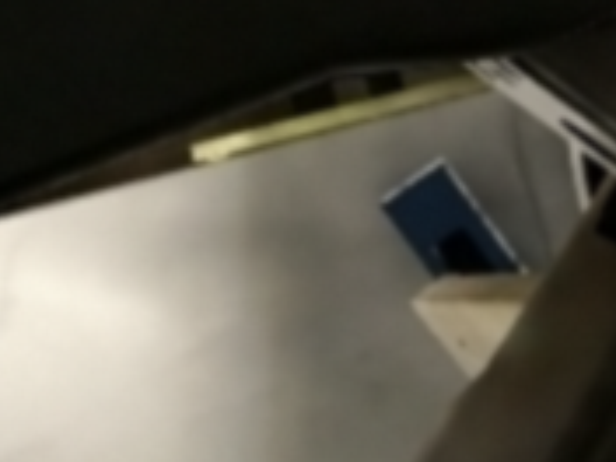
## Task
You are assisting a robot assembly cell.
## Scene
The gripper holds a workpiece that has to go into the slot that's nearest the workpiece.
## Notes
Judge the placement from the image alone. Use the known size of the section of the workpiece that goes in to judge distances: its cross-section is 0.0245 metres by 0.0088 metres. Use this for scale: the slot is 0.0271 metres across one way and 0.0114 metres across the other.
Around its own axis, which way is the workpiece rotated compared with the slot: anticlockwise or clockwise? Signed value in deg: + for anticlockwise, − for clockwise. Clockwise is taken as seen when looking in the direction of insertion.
2
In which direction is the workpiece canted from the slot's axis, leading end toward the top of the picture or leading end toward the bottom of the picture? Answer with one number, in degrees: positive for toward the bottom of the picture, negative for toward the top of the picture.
8
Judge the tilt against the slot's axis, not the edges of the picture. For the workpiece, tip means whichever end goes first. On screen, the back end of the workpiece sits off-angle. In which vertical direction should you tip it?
Down
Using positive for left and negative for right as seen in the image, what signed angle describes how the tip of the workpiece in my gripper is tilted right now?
13°
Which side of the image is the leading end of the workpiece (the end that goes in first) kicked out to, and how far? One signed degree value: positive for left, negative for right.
13°
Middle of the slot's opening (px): (472, 271)
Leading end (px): (456, 330)
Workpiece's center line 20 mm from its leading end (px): (480, 329)
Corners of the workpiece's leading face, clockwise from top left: (410, 304), (441, 279), (502, 355), (472, 381)
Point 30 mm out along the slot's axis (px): (474, 283)
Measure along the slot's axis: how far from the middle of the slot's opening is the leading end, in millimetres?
Can't tell exactly from nearly end-on: probably 97 to 143 mm. A side view would settle it.
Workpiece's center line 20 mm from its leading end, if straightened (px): (457, 344)
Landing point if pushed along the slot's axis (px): (454, 269)
